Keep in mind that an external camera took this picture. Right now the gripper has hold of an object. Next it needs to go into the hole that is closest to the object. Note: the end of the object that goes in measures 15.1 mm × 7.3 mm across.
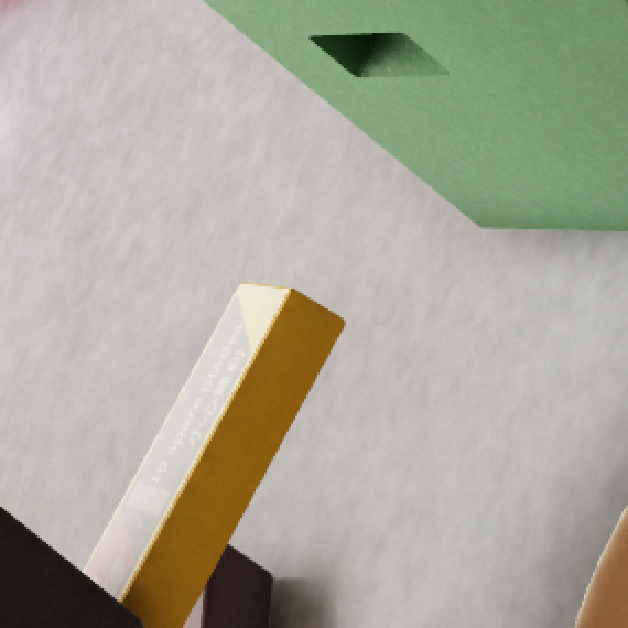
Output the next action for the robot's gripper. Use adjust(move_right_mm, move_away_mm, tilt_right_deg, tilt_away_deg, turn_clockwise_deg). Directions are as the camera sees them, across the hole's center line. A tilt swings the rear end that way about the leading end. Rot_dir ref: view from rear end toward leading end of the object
adjust(-3.2, -3.4, 3, -9, 14)
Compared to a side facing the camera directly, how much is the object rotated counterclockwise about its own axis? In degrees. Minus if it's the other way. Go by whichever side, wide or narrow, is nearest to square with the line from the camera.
-20.2
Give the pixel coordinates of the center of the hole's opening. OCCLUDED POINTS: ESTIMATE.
(378, 55)
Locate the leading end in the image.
(294, 300)
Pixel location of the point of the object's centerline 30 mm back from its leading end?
(154, 556)
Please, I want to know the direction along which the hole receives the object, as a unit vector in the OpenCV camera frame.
[0.37, -0.85, 0.37]
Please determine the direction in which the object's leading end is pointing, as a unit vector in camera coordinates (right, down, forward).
[0.44, -0.87, 0.23]
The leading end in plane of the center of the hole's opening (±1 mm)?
No
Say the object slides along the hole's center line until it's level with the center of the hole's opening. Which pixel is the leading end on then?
(401, 79)
